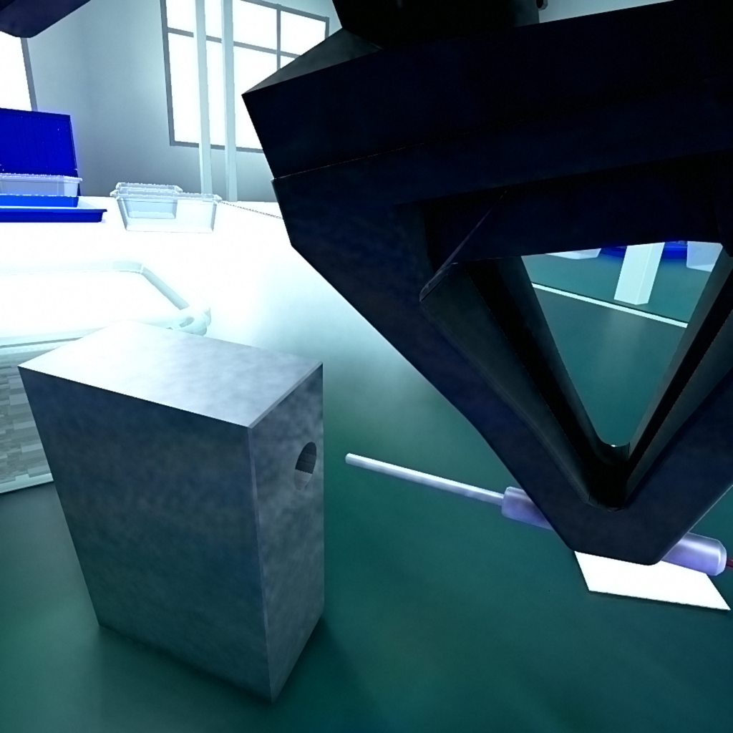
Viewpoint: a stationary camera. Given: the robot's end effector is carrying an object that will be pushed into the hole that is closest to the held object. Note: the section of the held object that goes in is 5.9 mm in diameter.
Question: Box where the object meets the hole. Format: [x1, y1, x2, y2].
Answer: [220, 320, 500, 600]
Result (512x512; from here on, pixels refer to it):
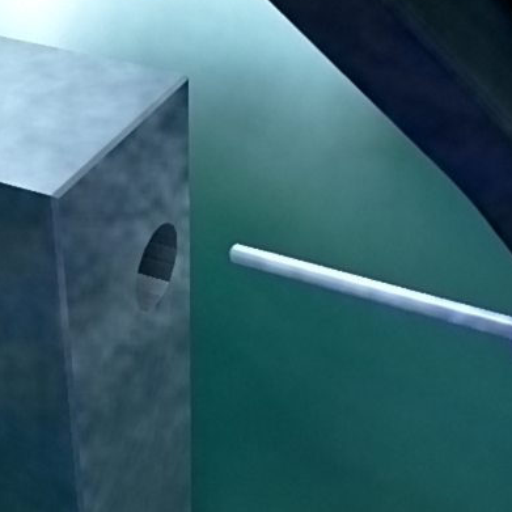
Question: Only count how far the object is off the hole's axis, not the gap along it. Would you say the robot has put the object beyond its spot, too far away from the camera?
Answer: No
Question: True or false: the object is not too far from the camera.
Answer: True
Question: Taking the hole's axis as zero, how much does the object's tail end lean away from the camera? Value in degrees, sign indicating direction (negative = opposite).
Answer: -7.9
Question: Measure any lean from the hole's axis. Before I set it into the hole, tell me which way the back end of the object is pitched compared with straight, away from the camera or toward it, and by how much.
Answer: Toward the camera by 7.9°
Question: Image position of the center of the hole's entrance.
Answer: (157, 266)
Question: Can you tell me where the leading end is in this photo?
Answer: (232, 252)
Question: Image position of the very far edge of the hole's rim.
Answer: (173, 270)
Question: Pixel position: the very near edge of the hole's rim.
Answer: (139, 262)
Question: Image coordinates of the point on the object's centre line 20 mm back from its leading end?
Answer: (380, 293)
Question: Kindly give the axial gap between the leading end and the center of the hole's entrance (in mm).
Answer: 9.8 mm
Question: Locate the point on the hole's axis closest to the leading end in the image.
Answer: (226, 286)
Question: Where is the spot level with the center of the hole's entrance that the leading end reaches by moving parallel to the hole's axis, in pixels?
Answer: (162, 233)
